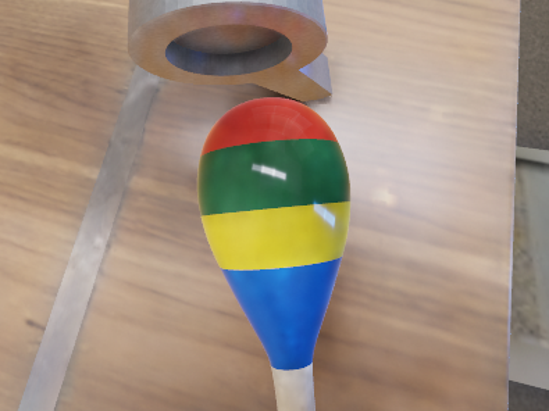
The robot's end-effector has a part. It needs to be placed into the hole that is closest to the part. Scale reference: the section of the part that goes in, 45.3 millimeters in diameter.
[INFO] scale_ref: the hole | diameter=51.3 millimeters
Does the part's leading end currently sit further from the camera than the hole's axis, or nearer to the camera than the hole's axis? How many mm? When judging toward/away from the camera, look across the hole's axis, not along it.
4.1 mm further
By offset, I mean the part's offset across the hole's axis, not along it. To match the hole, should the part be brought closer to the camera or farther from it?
Closer
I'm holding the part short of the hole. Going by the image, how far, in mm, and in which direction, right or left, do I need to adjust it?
12.6 mm, left
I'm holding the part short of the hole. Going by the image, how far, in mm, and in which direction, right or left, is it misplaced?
12.6 mm, right
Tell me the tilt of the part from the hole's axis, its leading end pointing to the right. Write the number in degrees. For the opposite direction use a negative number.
-1
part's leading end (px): (264, 101)
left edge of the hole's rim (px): (166, 58)
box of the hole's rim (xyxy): [165, 24, 291, 75]
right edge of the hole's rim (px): (292, 49)
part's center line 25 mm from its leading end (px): (270, 164)
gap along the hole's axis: 20.2 mm
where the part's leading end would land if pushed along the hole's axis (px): (260, 55)
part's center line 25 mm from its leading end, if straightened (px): (269, 164)
